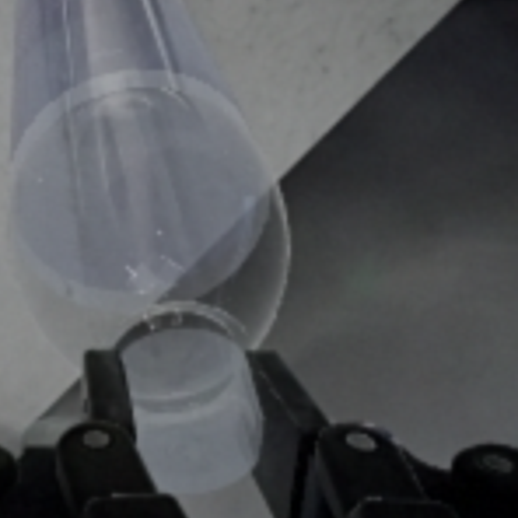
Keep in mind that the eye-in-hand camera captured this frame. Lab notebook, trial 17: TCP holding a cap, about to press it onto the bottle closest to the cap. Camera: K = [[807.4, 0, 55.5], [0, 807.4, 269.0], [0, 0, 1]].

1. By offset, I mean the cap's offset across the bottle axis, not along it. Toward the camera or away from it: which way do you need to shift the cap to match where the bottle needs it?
Toward

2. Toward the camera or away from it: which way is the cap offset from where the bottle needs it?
Away

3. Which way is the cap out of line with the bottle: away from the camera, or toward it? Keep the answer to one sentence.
It is out of line away from the camera.
